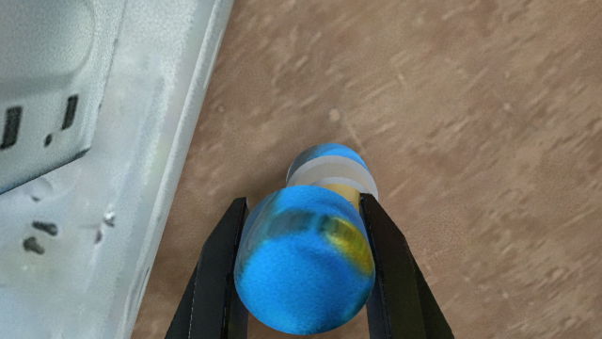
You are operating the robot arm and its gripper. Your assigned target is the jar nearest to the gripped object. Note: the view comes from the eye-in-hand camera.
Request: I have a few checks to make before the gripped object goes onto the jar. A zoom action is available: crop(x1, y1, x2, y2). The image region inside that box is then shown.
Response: crop(150, 79, 410, 339)
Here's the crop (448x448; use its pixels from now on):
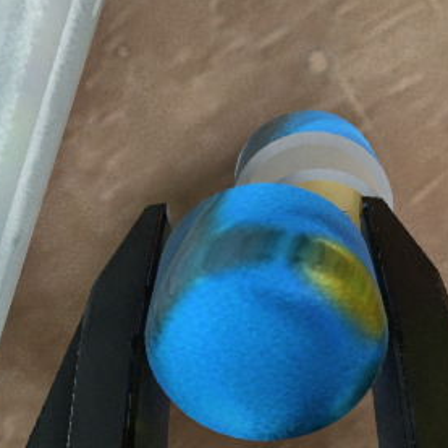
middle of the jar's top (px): (318, 243)
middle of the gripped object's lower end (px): (265, 276)
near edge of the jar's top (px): (311, 168)
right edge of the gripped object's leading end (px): (371, 266)
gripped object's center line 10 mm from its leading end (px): (266, 313)
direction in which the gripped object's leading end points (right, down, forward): [0.00, -0.38, 0.92]
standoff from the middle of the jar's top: 11.7 mm
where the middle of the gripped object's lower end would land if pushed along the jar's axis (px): (265, 247)
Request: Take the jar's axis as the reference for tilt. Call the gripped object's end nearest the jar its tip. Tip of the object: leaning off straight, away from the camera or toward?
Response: Toward
